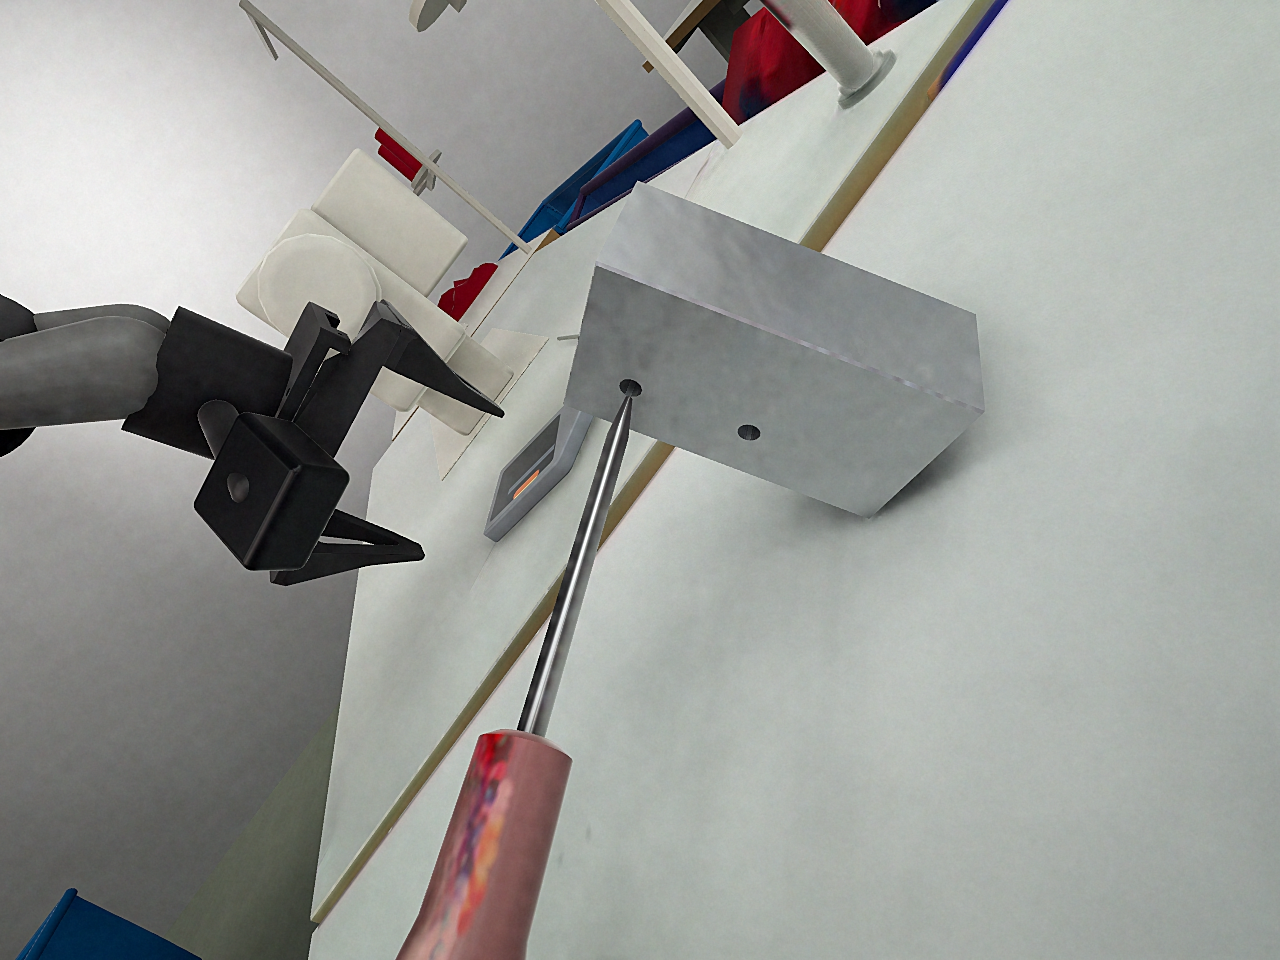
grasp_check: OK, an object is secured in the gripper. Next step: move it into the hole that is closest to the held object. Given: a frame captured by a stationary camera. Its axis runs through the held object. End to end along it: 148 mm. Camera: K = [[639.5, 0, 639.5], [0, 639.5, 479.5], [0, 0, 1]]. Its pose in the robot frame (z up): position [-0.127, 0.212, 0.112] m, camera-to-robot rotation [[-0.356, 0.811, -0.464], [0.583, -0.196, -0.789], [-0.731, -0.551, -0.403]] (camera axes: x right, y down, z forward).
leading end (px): (628, 399)
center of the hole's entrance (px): (630, 388)
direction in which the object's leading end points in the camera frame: [0.20, -0.79, 0.57]
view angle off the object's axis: 48 degrees
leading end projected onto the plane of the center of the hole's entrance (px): (632, 389)
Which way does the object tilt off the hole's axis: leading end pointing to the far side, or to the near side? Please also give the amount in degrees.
1 degree to the near side
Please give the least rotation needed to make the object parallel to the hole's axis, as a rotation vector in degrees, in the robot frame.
[1, -3, -1]
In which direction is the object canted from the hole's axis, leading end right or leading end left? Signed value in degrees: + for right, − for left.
-3
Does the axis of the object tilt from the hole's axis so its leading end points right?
no
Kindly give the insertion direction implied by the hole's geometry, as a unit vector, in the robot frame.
[-0.99, -0.17, 0.00]
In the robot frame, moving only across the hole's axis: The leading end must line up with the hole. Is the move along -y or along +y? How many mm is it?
0 mm
